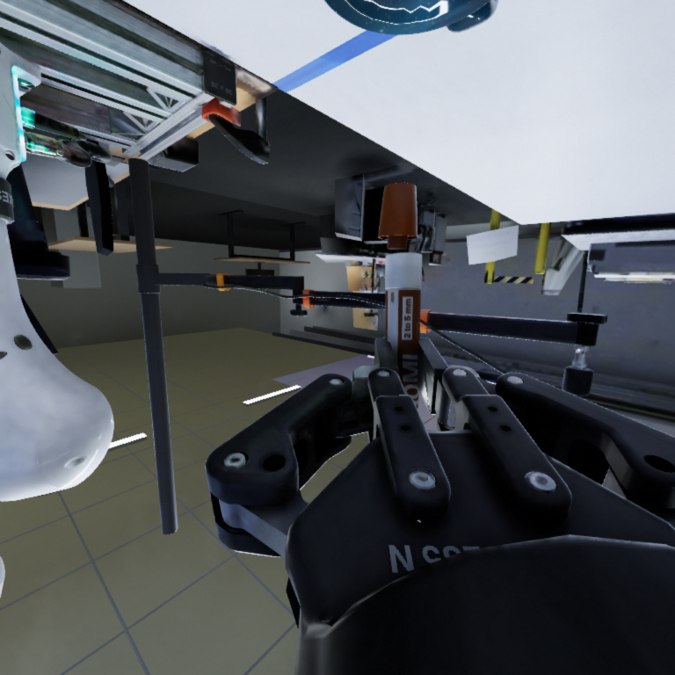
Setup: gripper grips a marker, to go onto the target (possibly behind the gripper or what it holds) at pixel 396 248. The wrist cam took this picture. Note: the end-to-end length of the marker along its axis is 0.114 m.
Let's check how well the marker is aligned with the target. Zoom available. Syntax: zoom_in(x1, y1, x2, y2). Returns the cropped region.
zoom_in(360, 230, 460, 330)
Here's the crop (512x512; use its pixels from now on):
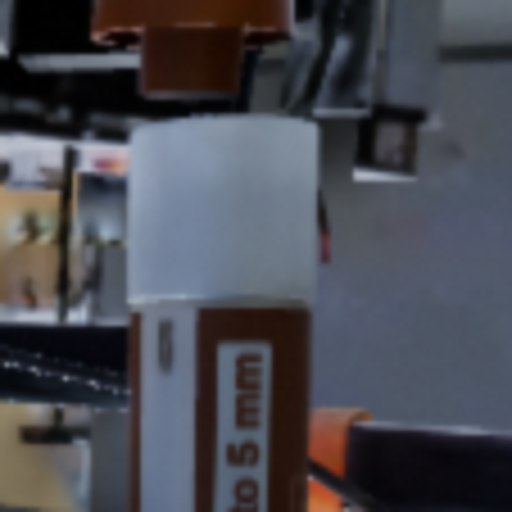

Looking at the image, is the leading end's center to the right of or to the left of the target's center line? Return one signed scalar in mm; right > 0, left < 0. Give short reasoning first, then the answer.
Leading end at (223, 129), target at (188, 96)
Gap along the axis ≈ 2.7 mm
Pushed straight on, it lands at (224, 100)
Its miss has a component of 36.0 px right
Scale that way ≈ 10.75 px/mm
Offset = 36.0 / 10.75 = 3.3 mm
Final answer: 3.3

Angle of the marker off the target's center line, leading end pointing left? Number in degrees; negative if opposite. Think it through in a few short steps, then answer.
Leading end at (223, 129)
30 mm back along its center line: (218, 442)
If it were straight, that would be at (206, 440)
The difference has a component of 10.9 px right
At about 10.34 px/mm, that's 10.9 / 10.34 = 1.1 mm
Its rear end leans asin(1.1 / 30) = 2° that way, so its leading end points left
Final answer: 2

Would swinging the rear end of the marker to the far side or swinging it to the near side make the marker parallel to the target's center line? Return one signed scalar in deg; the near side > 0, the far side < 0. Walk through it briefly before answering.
If it were straight, the marker would be seen about 86° from end-on
It's seen about 81° from end-on
Its rear end leans 86 - 81 = 5° to the near side, so its leading end points to the far side
Final answer: -5

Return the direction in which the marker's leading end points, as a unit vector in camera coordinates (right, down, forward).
[0.00, -1.00, -0.09]

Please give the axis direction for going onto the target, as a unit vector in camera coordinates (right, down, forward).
[0.02, -0.98, -0.18]

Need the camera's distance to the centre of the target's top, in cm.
16.7 cm

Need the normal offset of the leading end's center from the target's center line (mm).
5.9
